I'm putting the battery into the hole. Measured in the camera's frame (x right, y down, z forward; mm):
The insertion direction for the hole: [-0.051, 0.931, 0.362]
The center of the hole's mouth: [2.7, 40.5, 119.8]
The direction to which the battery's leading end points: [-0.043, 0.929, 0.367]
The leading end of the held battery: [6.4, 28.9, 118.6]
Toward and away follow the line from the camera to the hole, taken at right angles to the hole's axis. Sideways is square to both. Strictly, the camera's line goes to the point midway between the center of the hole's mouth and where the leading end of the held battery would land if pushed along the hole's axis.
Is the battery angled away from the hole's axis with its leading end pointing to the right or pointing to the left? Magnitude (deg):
0°

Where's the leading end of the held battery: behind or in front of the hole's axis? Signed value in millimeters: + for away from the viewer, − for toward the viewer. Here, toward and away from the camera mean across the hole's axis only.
3.4

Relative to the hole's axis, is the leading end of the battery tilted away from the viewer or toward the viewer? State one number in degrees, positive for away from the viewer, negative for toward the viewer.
0

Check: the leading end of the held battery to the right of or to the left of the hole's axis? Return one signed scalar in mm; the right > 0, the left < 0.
2.9
